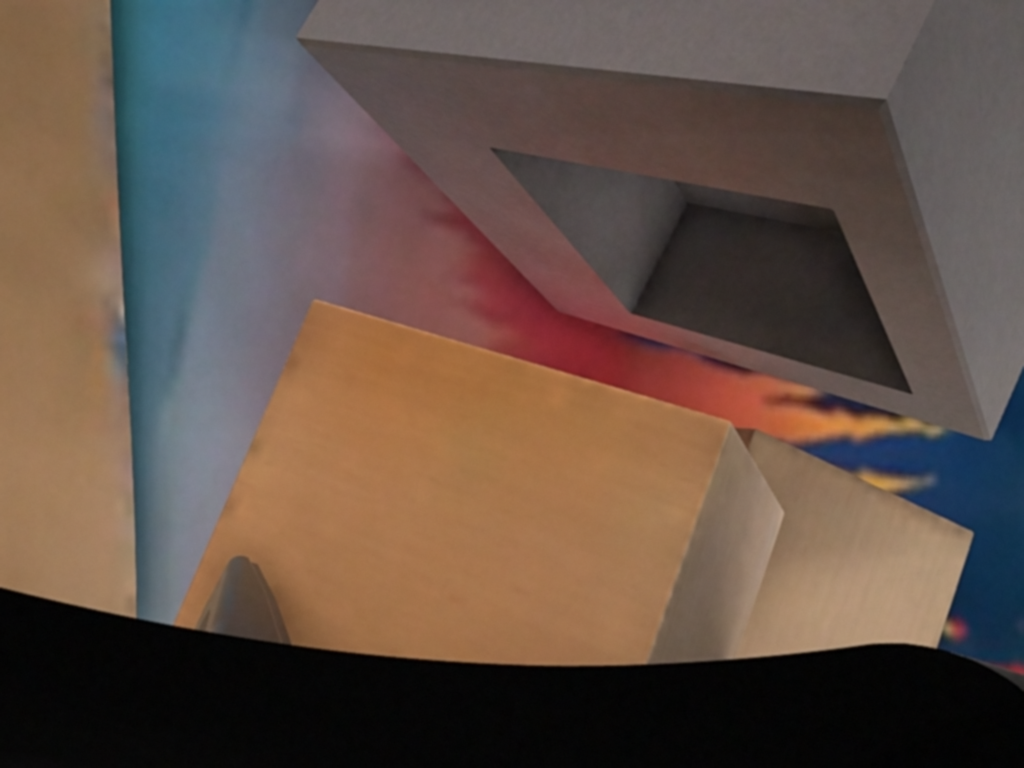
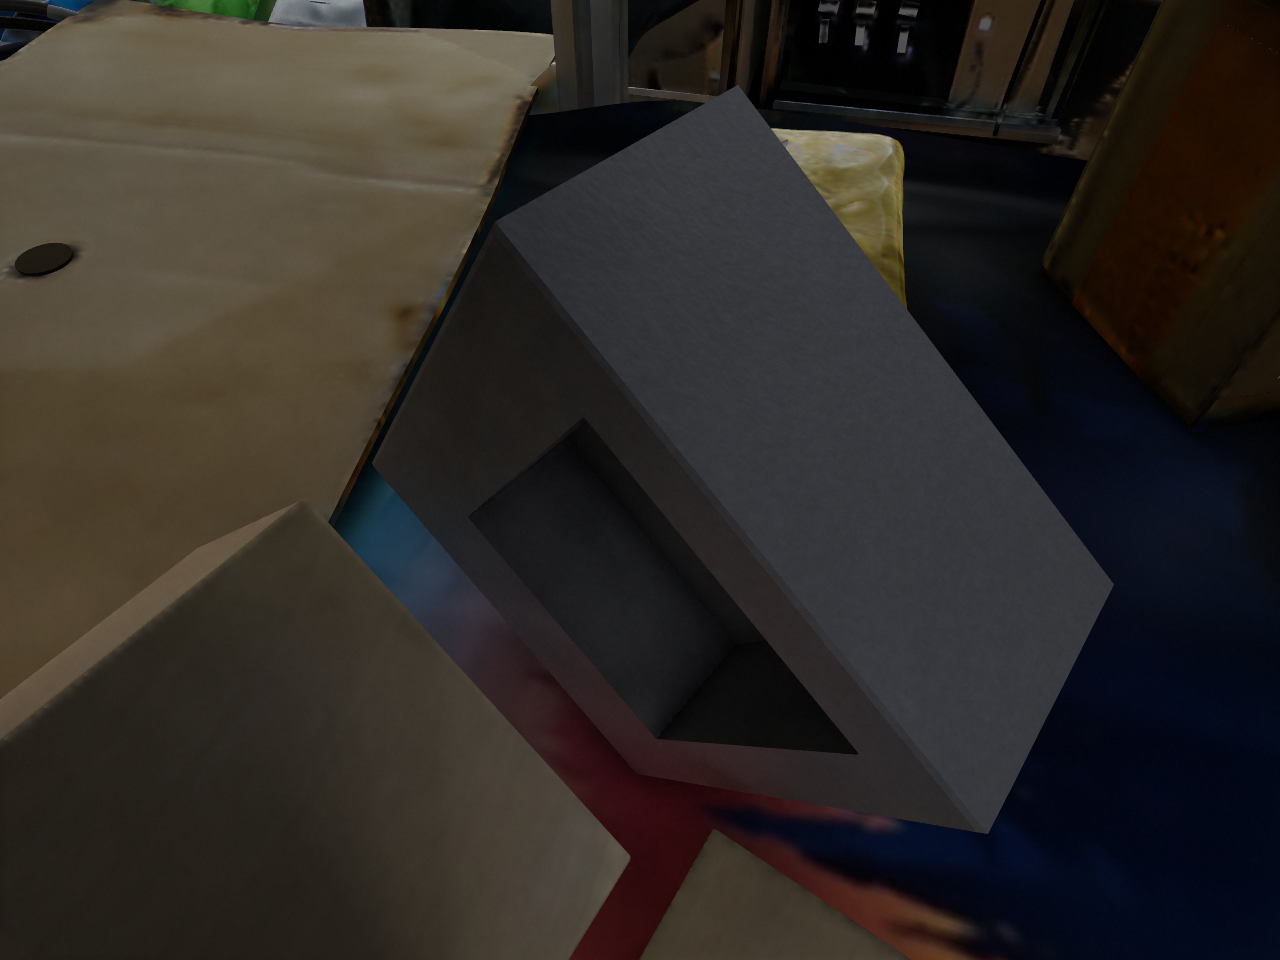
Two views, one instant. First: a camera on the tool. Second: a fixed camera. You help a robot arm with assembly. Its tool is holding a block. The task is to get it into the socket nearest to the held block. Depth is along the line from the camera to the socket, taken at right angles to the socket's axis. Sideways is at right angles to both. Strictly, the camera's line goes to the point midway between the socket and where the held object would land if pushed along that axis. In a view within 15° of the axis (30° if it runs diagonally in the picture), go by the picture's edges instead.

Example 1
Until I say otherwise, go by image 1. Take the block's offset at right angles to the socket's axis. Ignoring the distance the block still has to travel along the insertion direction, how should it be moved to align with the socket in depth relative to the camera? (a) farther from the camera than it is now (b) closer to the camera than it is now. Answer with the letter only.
a

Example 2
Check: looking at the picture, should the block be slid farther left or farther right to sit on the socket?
Farther right

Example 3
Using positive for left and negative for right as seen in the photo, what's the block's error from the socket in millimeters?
+9 mm

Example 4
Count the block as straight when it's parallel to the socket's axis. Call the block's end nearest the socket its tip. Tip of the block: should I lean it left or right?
Right.

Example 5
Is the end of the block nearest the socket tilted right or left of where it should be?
left

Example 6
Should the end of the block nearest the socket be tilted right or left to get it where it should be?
right
